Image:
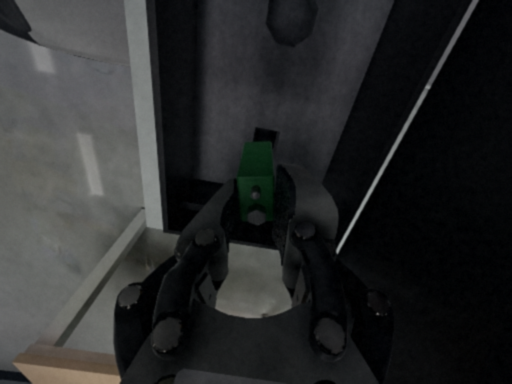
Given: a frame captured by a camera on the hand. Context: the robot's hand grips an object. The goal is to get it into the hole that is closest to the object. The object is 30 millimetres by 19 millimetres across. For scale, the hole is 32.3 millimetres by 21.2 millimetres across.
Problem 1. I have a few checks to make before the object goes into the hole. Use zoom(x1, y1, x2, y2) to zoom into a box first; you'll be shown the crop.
zoom(230, 100, 380, 250)
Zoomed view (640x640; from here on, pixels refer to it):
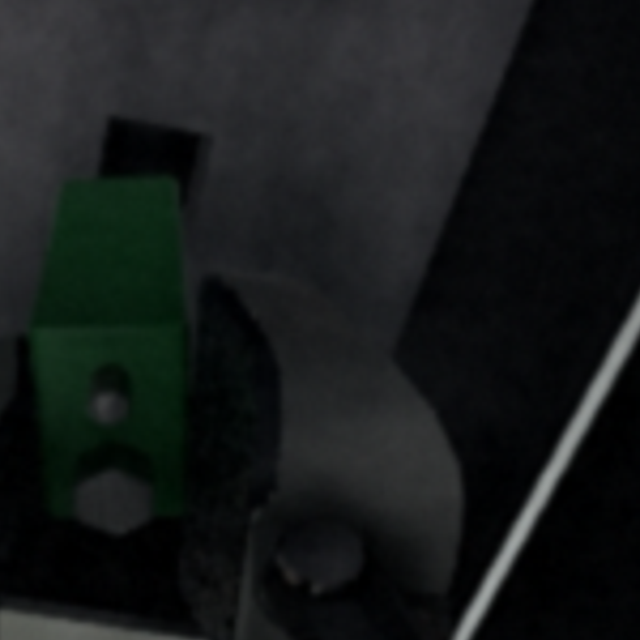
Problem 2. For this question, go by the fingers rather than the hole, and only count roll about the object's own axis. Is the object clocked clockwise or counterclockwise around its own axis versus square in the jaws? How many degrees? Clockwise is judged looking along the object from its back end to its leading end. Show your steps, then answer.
Across its leading end, its midline runs from [65, 262] to [177, 259]
Square in the fingers, that would run from [65, 261] to [177, 261]
So it's rolled about 2° counterclockwise
Answer: 2 degrees counterclockwise
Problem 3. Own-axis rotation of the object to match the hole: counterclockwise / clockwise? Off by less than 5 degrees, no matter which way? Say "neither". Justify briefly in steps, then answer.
Across its leading end, its midline runs from [65, 262] to [177, 259]
Matched to the hole, that would run from [66, 251] to [176, 270]
So it's rolled about 12° counterclockwise
Answer: Clockwise
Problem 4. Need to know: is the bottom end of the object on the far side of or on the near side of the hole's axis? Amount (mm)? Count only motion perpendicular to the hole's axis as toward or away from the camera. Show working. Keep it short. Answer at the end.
Leading end at [121, 261], hole at [145, 202]
Gap along the axis ≈ 34.5 mm
Pushed straight in, it lands at [126, 189]
Its miss has a component of 12.7 px to the near side
Scale that way ≈ 4.75 px/mm
Offset = 12.7 / 4.75 = 2.7 mm
Answer: 2.7 mm to the near side
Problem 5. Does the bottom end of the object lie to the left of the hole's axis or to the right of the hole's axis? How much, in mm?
3.9 mm left
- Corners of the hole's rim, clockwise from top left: [107, 114], [215, 134], [179, 282], [81, 265]
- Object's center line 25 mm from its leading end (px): [117, 332]
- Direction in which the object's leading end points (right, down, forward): [0.03, -0.54, 0.84]
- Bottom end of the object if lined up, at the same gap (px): [143, 276]
